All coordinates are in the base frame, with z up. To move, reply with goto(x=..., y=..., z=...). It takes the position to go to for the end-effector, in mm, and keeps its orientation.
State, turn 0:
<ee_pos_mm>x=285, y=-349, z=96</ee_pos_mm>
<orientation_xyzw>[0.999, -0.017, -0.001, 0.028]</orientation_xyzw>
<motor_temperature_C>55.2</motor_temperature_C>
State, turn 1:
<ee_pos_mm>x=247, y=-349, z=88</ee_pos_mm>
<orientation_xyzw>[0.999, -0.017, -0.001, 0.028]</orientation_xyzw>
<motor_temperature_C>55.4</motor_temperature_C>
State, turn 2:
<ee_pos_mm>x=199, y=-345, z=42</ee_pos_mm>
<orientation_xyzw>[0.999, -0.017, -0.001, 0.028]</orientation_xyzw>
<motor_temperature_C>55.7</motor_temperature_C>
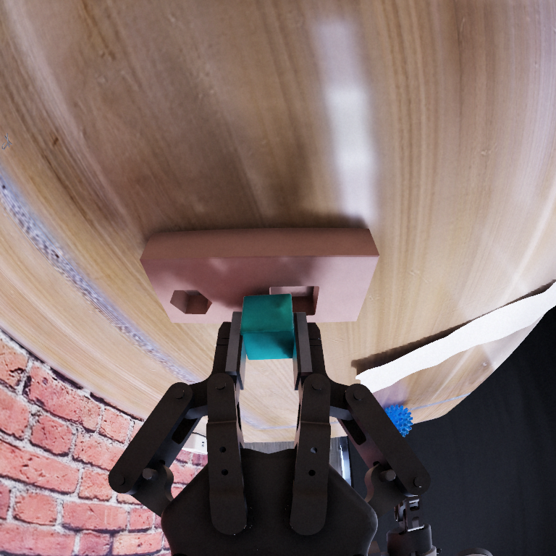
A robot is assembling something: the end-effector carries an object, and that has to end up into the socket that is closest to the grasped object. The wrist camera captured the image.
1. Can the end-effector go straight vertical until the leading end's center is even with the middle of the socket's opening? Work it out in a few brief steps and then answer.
Now at x=199, y=-345, z=42
Move by x=0, y=0, z=-4
x: 199 + 0 = 199
y: -345 + 0 = -345
z: 42 - 4 = 38
So: goto(x=199, y=-345, z=38)
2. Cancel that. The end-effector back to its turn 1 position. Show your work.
Now at x=199, y=-345, z=42
Move by x=48, y=-4, z=46
x: 199 + 48 = 247
y: -345 - 4 = -349
z: 42 + 46 = 88
So: goto(x=247, y=-349, z=88)
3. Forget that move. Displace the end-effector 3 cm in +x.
goto(x=229, y=-345, z=42)
